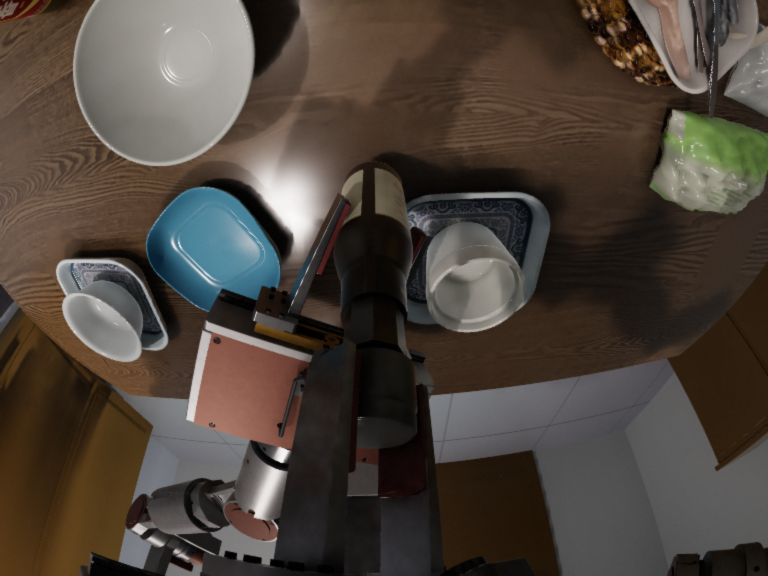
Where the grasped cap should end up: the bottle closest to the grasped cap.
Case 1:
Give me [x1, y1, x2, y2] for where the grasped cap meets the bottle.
[300, 300, 450, 450]
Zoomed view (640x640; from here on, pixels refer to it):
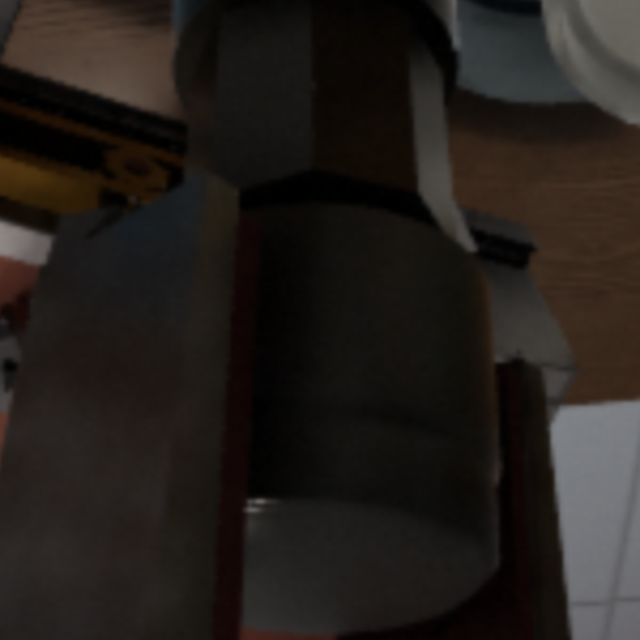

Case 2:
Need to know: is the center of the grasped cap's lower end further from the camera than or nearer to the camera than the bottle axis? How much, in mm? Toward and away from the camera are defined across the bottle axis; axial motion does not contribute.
0 mm

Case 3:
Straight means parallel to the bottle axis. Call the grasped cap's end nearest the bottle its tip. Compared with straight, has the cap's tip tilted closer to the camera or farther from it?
Closer to the camera.

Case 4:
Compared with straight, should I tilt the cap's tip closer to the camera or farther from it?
Farther from the camera.

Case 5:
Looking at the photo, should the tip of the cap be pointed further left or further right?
It should be pointed further left.

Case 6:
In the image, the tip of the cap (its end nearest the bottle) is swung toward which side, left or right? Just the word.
right
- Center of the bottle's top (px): (319, 258)
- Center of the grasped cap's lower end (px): (317, 303)
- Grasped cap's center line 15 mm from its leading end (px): (315, 450)
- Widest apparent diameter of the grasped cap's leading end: 343 px
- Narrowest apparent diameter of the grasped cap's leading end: 183 px
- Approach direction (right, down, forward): [-0.03, -0.66, 0.75]
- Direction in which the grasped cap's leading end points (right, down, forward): [0.00, -0.70, 0.71]
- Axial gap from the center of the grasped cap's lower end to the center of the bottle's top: 5 mm
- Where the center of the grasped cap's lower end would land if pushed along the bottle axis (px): (317, 256)
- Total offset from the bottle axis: 0 mm
